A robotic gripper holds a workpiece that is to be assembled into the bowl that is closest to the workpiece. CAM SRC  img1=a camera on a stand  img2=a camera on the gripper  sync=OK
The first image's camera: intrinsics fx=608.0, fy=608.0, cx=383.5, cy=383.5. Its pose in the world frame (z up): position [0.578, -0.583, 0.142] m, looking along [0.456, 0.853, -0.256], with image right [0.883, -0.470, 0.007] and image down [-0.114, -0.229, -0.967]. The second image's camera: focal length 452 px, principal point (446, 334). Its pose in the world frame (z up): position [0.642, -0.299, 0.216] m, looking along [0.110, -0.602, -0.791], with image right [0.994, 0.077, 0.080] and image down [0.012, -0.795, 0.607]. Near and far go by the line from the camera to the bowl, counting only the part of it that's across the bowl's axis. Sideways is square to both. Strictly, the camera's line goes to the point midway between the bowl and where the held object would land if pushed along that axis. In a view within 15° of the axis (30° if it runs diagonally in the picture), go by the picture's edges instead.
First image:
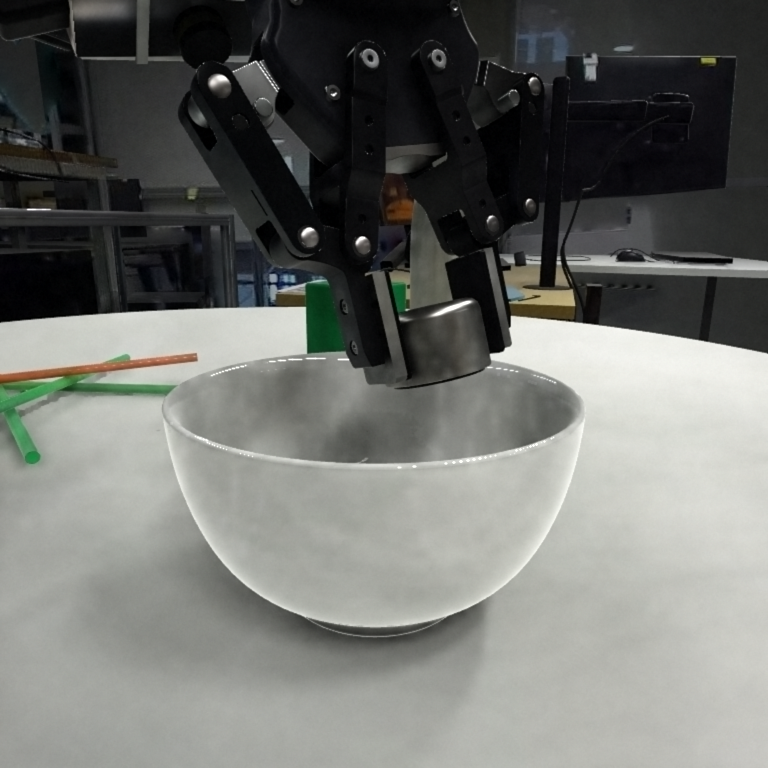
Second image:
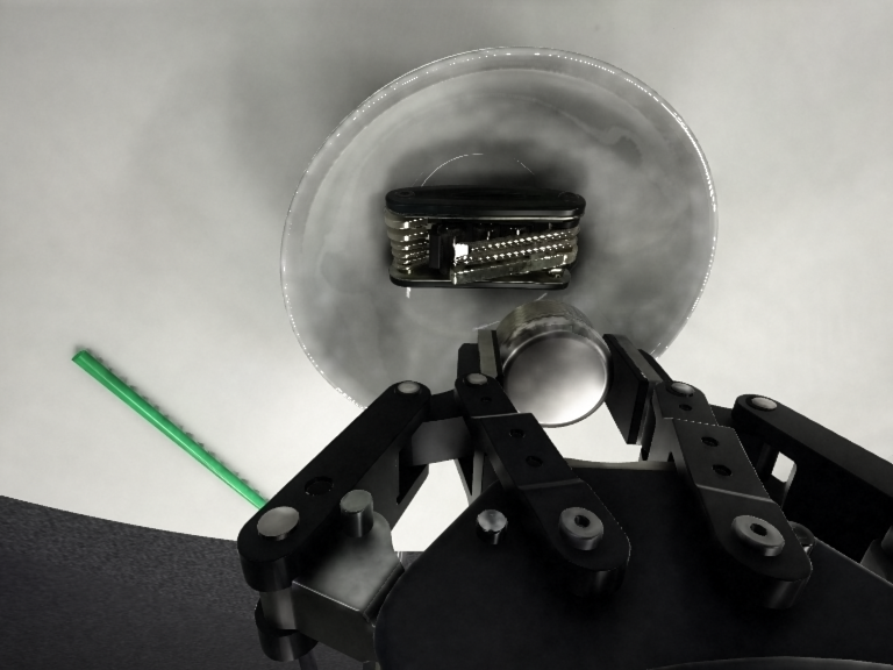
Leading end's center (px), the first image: (439, 378)
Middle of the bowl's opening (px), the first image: (374, 391)
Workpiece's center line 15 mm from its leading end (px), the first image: (430, 337)
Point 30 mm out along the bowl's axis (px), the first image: (374, 312)
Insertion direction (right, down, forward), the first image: [-0.01, 0.97, 0.26]
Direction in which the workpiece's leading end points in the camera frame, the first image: [0.22, 0.97, 0.10]
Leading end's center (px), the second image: (542, 347)
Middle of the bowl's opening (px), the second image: (501, 296)
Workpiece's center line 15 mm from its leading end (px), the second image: (549, 365)
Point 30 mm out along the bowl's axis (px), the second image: (518, 348)
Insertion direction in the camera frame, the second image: [-0.08, -0.61, 0.79]
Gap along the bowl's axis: 7 mm
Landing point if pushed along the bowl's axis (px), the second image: (537, 336)
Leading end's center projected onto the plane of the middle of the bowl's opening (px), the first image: (438, 397)
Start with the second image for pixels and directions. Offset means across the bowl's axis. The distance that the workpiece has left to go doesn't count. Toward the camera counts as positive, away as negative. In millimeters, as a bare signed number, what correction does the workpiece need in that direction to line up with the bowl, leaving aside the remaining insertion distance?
24
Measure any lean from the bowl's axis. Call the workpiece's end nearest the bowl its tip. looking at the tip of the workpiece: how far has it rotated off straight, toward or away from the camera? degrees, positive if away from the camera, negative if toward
+15.8°
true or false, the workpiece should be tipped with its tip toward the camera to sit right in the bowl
true
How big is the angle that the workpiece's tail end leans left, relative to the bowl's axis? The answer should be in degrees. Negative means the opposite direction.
0.6
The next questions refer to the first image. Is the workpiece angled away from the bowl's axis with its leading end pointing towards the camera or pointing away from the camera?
Towards
